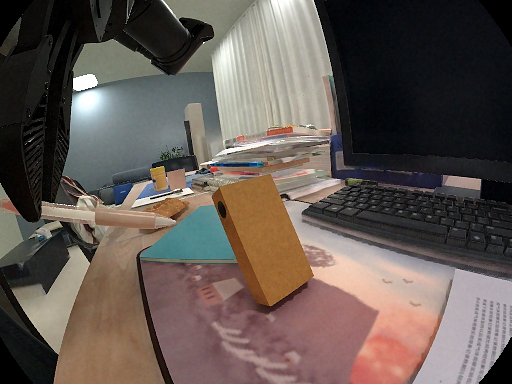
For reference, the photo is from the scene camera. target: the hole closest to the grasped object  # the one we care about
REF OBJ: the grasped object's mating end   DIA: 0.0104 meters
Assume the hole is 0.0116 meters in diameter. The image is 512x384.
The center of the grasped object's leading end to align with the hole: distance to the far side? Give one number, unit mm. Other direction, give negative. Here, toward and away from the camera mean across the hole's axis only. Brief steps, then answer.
Leading end at (175, 221), hole at (221, 209)
Gap along the axis ≈ 35.2 mm
Pushed straight in, it lands at (223, 206)
Its miss has a component of 2.9 px to the near side
Scale that way ≈ 0.55 px/mm
Offset = 2.9 / 0.55 = 5.3 mm
=> 5.3
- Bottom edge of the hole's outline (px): (224, 217)
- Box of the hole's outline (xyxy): [218, 202, 225, 217]
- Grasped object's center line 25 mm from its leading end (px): (136, 219)
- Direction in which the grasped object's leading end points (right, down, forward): [0.83, 0.09, 0.54]
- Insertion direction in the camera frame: [0.80, -0.24, 0.55]
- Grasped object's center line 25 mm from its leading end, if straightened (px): (138, 233)
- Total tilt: 19°
